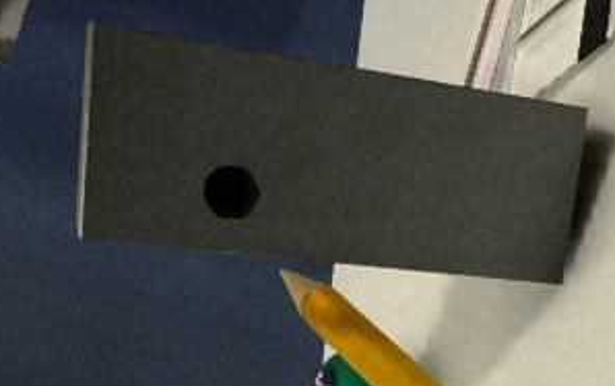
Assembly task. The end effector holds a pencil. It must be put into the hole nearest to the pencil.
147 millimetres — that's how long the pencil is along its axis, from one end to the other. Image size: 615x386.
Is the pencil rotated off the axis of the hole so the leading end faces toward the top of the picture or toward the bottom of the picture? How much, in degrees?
up, 16°
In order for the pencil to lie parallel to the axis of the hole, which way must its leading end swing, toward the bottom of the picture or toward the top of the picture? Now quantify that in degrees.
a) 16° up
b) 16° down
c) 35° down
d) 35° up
b
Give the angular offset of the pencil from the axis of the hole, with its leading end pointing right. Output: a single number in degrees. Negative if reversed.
-15
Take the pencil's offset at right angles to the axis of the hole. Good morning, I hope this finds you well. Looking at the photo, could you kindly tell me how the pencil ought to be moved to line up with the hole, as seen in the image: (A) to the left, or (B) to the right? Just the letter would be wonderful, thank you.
A
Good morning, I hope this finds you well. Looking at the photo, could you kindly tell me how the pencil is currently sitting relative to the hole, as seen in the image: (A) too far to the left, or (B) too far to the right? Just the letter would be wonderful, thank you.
B
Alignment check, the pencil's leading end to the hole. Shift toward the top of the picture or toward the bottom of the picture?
up
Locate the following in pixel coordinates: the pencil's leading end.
[282, 270]
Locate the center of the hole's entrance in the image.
[232, 192]
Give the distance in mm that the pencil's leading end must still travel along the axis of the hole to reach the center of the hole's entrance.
Unclear from nearly end-on: roughly 12 to 36 mm. A side view would settle it.
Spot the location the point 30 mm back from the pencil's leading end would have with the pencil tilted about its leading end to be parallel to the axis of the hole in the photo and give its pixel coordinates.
[316, 304]
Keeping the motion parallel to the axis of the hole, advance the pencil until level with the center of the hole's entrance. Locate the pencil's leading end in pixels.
[258, 246]
